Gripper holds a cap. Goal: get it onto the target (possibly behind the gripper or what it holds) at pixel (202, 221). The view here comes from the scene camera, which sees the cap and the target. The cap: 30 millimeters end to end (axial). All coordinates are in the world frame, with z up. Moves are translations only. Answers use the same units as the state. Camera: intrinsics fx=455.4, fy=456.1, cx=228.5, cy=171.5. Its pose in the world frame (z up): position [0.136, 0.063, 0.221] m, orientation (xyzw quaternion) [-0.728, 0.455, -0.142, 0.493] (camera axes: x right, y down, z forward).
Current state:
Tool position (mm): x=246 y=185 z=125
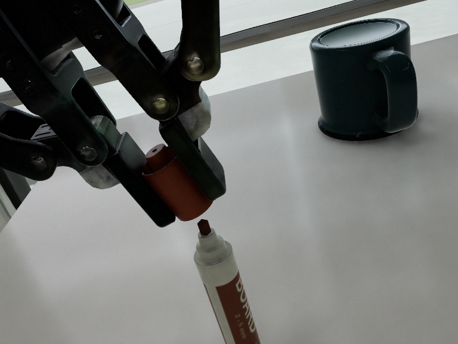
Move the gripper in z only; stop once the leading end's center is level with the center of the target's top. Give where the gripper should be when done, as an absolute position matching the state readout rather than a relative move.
x=246 y=185 z=117
